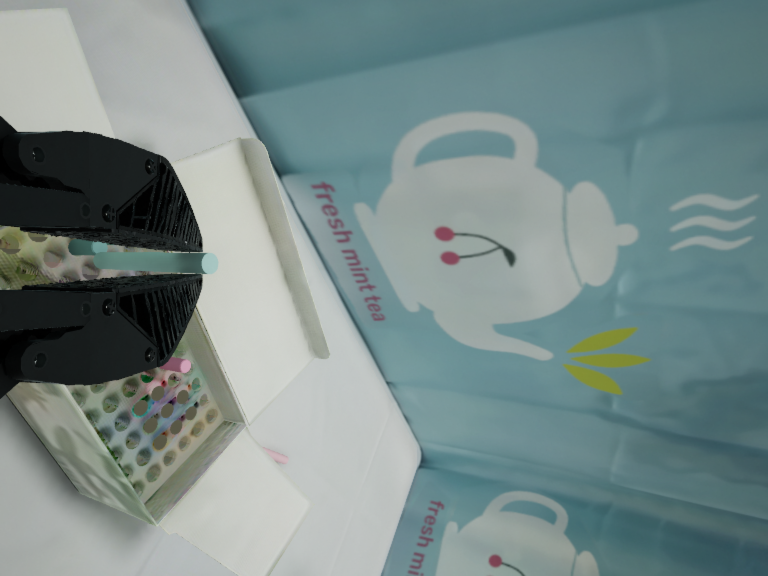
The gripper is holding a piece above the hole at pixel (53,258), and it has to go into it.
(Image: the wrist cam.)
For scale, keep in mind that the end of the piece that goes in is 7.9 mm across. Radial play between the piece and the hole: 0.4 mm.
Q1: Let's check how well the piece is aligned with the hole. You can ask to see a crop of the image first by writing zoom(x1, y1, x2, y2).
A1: zoom(10, 200, 170, 360)
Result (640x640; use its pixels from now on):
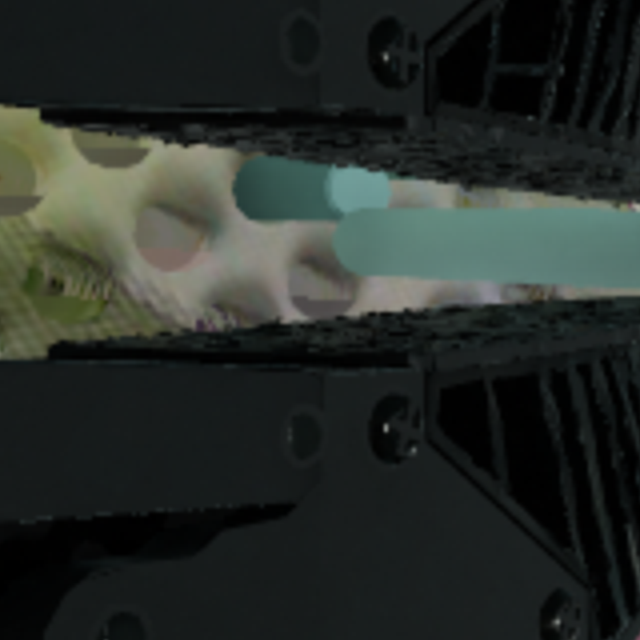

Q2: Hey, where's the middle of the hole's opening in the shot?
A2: (174, 235)

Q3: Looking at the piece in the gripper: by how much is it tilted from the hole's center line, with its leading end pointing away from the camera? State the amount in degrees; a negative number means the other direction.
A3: -1

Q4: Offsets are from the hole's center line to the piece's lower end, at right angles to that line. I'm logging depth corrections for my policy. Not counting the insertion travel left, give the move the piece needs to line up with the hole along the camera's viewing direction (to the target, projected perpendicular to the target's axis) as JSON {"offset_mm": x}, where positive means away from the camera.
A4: {"offset_mm": -7}

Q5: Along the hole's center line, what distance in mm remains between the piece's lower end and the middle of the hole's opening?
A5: 26 mm

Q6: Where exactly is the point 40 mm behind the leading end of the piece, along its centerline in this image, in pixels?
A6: (594, 248)

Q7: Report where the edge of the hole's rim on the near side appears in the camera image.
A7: (133, 234)

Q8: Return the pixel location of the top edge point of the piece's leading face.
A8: (364, 208)

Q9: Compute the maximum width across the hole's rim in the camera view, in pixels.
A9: 81 px

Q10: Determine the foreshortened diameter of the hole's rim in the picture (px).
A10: 73 px

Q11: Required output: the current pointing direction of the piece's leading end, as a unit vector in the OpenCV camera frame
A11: [-0.89, -0.04, 0.45]

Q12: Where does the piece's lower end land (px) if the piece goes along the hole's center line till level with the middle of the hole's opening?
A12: (239, 238)

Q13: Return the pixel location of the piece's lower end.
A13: (364, 242)

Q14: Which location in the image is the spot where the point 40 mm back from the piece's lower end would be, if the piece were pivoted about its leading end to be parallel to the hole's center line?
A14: (589, 248)

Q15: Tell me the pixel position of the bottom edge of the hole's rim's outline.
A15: (174, 273)
